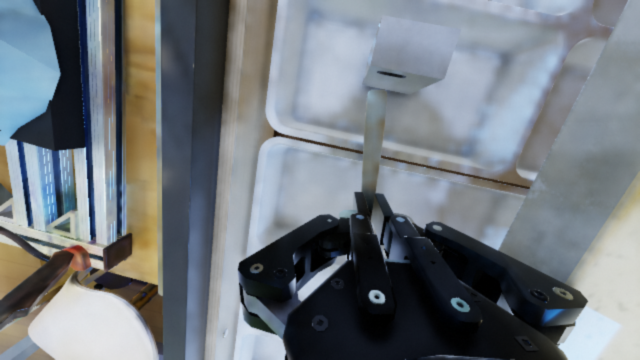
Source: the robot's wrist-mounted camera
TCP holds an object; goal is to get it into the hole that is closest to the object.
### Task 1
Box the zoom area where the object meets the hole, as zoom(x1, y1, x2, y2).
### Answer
zoom(320, 20, 460, 160)
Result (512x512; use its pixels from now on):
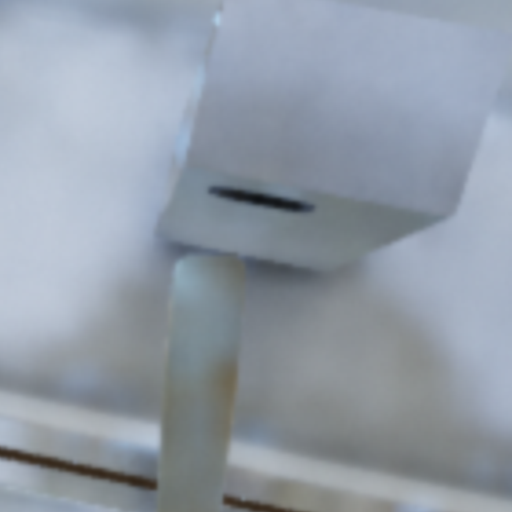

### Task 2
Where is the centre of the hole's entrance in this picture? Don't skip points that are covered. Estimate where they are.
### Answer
[261, 199]

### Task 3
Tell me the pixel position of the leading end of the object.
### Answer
[211, 256]

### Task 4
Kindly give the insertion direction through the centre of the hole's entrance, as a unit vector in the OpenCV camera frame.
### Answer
[0.20, -0.94, -0.28]

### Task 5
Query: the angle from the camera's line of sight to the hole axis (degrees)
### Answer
77.4 degrees

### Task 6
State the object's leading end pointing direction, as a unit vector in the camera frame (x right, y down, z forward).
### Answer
[0.06, -0.99, -0.14]

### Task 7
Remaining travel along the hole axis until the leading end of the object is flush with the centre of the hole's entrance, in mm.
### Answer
12.8 mm

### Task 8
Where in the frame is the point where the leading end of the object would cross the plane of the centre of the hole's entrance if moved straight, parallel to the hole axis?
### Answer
[229, 186]

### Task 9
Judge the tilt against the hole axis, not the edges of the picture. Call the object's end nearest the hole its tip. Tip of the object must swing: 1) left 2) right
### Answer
2

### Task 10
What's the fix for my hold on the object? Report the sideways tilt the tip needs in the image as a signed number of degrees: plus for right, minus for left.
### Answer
9.8°

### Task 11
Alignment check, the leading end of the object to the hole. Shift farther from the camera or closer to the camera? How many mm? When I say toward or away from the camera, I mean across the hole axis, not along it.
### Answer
Hard to tell from this view: probably between 5.0 mm closer and 8.0 mm farther. A closer look or another angle would help.

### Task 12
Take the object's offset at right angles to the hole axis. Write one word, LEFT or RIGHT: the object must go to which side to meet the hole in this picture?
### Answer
RIGHT

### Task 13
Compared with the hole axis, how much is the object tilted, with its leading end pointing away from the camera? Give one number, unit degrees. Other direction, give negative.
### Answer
6.6
